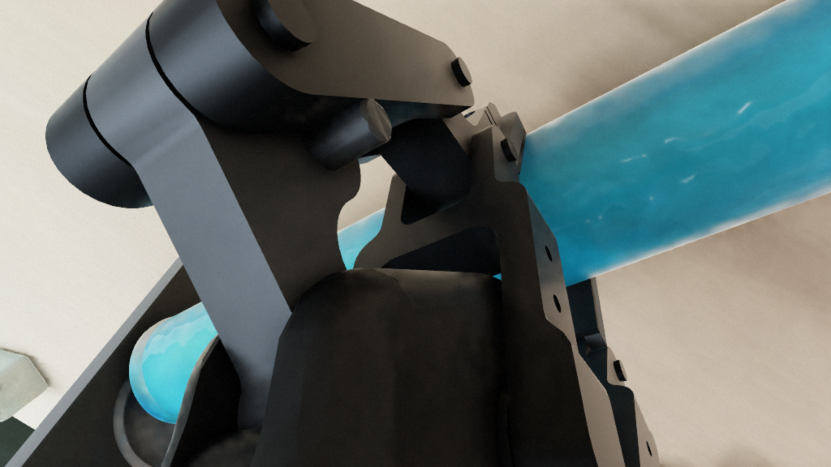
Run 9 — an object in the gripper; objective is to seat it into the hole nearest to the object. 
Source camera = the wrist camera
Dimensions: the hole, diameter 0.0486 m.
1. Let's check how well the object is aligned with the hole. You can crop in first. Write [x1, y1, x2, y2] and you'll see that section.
[30, 157, 340, 467]
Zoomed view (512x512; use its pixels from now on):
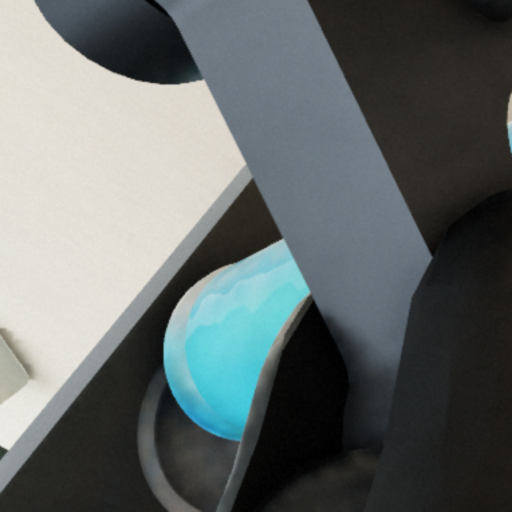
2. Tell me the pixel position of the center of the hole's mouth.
(255,415)
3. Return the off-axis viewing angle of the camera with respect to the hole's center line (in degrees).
28°
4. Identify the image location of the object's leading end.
(249,350)
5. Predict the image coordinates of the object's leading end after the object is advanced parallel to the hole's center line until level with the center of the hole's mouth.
(241,354)
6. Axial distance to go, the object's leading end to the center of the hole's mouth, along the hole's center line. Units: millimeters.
4 mm
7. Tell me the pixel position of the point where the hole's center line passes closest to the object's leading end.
(263,412)
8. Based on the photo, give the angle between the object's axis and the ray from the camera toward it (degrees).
36°
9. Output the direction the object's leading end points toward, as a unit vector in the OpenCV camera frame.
[-0.83, 0.40, 0.39]
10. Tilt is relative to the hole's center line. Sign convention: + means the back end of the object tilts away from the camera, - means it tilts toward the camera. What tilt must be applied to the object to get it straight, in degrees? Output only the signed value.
-7
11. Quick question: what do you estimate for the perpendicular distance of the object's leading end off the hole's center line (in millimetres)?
17 mm
